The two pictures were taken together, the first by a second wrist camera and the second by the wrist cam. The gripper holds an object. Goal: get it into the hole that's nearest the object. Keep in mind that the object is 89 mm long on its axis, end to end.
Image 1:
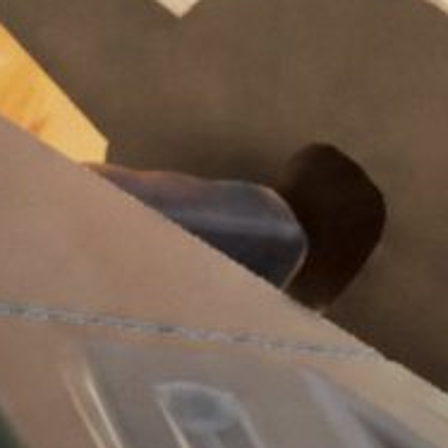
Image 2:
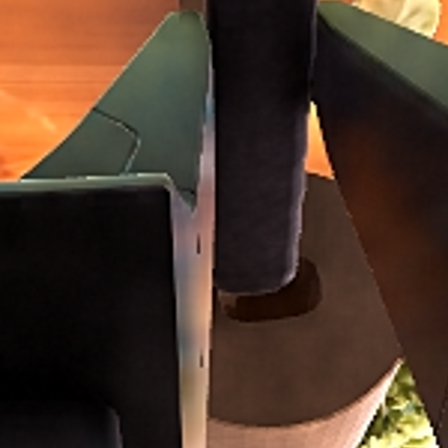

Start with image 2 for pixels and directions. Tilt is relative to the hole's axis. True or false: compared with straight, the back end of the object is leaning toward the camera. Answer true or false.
false
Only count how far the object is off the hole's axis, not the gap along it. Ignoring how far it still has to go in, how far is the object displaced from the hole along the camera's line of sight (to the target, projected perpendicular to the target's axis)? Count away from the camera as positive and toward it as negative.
-0.6 mm
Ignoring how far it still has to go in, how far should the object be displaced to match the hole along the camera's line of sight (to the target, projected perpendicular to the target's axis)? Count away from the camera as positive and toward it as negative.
+0.6 mm
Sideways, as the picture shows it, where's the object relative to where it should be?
Too far left
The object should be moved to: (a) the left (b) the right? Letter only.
b
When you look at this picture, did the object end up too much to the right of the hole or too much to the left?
left
